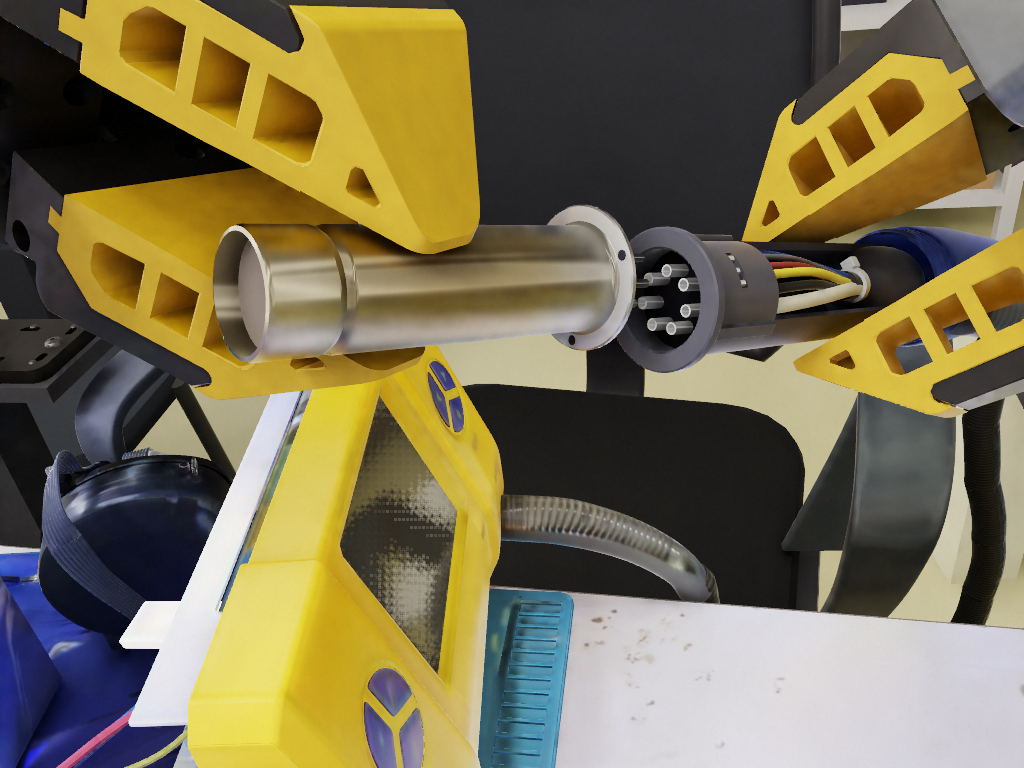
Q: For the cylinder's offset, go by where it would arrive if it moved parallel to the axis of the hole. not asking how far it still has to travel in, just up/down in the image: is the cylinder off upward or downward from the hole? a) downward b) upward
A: b
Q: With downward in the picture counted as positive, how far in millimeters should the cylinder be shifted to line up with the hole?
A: +5.3 mm
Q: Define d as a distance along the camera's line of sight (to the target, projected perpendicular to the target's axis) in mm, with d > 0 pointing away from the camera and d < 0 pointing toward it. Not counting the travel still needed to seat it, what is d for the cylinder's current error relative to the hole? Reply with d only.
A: 6.2
